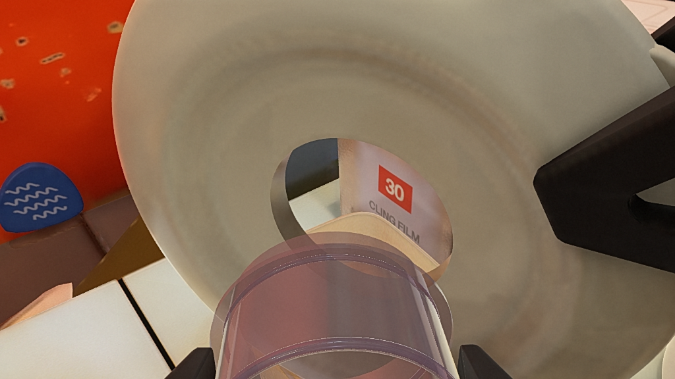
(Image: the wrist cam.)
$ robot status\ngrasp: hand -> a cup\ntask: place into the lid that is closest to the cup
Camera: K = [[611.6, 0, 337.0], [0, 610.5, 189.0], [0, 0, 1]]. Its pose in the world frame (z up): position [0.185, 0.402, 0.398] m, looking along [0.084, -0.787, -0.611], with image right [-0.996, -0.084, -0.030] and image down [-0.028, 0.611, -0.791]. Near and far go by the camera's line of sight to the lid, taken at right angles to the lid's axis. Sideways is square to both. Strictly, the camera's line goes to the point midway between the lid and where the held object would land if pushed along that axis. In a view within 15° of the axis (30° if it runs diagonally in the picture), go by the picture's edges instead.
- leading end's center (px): [330, 311]
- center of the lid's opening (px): [346, 240]
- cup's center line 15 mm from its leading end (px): [334, 369]
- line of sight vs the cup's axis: 43.1°
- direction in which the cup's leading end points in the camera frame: [-0.06, -0.53, 0.85]
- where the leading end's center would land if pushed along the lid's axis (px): [361, 259]
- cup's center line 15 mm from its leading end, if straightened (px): [297, 368]

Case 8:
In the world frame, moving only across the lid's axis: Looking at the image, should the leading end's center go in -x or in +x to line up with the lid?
+x

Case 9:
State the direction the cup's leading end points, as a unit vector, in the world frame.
[0.15, -0.98, -0.10]

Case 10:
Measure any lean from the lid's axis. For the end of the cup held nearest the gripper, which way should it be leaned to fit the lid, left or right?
left

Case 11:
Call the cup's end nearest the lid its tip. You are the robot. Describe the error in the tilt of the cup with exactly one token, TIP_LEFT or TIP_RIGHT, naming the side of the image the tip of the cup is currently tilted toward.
TIP_LEFT

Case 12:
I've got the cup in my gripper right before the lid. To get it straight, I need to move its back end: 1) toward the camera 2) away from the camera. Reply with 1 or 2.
2

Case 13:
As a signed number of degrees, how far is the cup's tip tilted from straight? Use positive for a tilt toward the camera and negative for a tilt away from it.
-15.3°

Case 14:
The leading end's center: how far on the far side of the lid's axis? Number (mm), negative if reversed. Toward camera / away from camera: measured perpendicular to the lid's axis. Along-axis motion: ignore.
2.4

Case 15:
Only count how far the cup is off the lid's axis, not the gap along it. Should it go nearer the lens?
Yes

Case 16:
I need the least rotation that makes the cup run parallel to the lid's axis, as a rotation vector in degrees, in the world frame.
[-4, 2, -27]

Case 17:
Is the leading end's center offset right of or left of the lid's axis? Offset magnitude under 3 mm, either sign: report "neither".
right
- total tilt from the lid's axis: 27.4°
